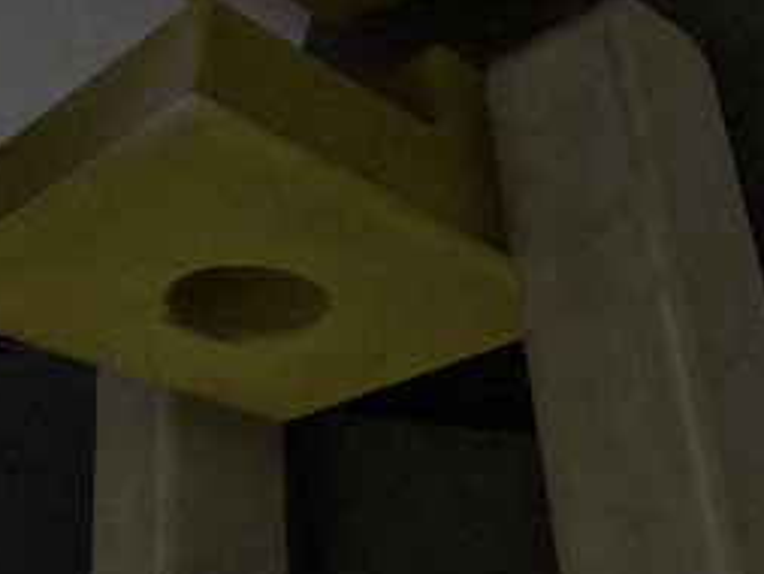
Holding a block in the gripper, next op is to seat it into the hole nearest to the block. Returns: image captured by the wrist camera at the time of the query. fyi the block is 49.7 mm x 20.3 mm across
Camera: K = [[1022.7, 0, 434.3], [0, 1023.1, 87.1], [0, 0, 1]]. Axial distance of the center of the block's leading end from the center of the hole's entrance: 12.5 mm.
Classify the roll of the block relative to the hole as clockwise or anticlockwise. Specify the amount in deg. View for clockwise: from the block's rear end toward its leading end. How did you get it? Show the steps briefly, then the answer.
Across its leading end, its midline runs from (425, 216) to (426, 374)
Matched to the hole, that would run from (443, 211) to (407, 377)
So it's rolled about 17° anticlockwise
=> 17 deg anticlockwise

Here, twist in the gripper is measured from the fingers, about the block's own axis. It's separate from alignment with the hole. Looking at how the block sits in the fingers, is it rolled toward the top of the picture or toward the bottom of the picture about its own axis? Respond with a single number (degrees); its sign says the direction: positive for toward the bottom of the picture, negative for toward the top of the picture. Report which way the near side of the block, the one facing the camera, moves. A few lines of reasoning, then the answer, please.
Across its leading end, its midline runs from (425, 216) to (426, 374)
Square in the fingers, that would run from (427, 216) to (424, 375)
So it's rolled about 2° toward the top of the picture
=> -2

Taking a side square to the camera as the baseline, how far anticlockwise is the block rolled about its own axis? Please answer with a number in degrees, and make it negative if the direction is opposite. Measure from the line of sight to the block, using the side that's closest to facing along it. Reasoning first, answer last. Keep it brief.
Across its leading end, its midline runs from (425, 216) to (426, 374)
Square to the camera, that would run from (460, 213) to (390, 372)
So it's rolled about 35° anticlockwise
=> 35

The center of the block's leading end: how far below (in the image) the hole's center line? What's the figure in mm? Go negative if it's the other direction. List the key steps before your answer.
Leading end at (426, 291), hole at (484, 341)
Gap along the axis ≈ 12.5 mm
Pushed straight in, it lands at (492, 323)
Its miss has a component of 20.2 px toward the top of the picture
Scale that way ≈ 8.05 px/mm
Offset = 20.2 / 8.05 = 2.5 mm
=> -2.5

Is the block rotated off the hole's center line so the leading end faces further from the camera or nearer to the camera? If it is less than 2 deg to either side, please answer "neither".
neither

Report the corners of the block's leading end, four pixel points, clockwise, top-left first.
(295, 278), (587, 141), (607, 310), (283, 424)

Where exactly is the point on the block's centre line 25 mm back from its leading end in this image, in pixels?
(263, 217)

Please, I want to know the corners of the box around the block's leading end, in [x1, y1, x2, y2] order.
[283, 141, 607, 424]

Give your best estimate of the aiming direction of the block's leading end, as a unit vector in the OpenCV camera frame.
[0.68, 0.43, 0.59]

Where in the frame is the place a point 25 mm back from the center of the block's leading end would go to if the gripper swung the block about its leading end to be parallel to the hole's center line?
(265, 216)
